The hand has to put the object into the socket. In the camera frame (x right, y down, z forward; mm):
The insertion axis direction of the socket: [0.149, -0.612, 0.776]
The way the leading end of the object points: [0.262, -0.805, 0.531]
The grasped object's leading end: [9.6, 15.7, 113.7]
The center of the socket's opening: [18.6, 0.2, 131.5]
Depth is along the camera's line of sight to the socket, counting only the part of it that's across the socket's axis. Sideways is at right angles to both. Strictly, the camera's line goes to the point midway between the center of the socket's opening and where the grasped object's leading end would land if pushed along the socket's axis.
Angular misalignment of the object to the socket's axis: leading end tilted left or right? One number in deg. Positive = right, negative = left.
+7

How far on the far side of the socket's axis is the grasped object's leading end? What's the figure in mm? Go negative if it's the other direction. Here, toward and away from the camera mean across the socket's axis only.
+1.2

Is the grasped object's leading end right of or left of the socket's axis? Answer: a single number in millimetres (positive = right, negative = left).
-5.3

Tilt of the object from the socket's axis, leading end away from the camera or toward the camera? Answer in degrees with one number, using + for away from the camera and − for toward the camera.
-18
